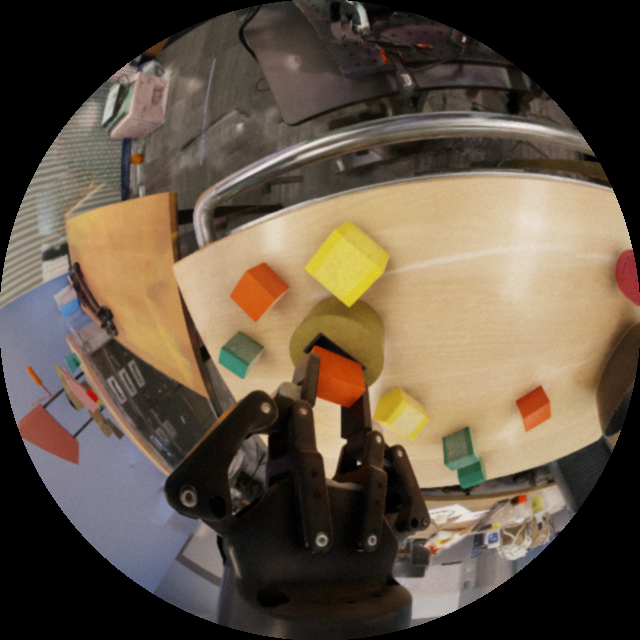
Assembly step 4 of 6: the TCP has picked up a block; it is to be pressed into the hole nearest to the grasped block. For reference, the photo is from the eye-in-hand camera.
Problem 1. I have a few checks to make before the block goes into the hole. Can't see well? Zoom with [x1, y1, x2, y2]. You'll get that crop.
[300, 330, 400, 430]
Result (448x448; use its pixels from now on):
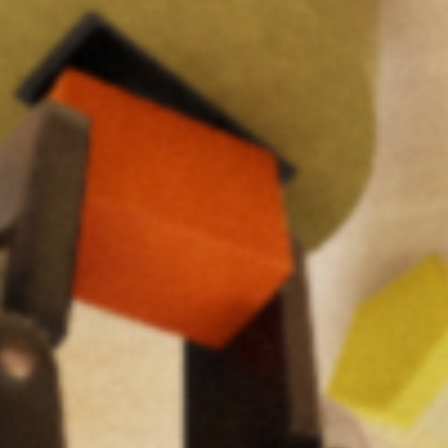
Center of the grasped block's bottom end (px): (146, 149)
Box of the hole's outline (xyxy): [27, 22, 285, 231]
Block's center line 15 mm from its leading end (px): (145, 216)
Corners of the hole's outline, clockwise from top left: (98, 22), (285, 167), (204, 231), (27, 98)
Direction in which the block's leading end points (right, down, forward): [0.06, -0.50, 0.86]
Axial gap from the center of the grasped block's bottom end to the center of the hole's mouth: 4.7 mm
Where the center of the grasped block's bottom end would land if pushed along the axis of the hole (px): (153, 131)
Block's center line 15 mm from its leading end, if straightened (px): (123, 210)
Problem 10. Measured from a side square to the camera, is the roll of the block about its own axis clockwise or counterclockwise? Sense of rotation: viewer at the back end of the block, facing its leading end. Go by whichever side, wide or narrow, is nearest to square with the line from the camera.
Clockwise
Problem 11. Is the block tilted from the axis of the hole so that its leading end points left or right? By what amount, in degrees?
13 degrees left
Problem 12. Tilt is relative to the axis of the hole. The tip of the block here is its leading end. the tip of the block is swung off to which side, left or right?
left
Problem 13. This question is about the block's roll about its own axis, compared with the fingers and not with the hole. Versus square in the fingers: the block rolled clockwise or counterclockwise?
Counterclockwise
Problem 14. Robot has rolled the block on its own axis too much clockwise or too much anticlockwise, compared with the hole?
anticlockwise
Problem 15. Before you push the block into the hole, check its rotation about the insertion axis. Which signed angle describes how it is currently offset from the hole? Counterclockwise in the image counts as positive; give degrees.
+9°
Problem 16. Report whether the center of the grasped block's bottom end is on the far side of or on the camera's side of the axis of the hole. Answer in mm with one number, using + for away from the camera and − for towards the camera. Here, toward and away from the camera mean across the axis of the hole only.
-0.3
